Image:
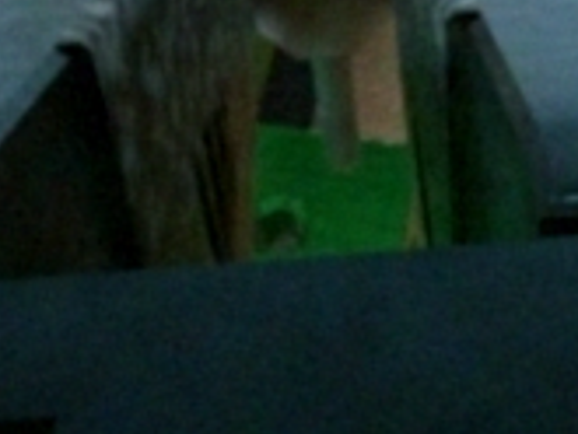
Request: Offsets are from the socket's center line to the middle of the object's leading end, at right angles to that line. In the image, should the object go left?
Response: Yes
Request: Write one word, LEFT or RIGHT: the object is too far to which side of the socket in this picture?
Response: RIGHT
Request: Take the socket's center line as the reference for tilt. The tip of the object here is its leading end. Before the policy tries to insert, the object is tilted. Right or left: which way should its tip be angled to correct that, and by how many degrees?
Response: Right, 2 degrees
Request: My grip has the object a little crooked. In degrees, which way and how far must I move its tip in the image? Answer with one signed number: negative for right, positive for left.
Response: -2°
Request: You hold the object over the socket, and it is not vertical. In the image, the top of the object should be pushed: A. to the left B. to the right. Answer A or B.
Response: A
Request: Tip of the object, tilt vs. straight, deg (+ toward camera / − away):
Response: 6°
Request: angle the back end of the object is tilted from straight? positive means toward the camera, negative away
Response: -6°
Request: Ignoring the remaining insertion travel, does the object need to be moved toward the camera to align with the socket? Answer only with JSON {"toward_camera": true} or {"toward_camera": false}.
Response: {"toward_camera": true}
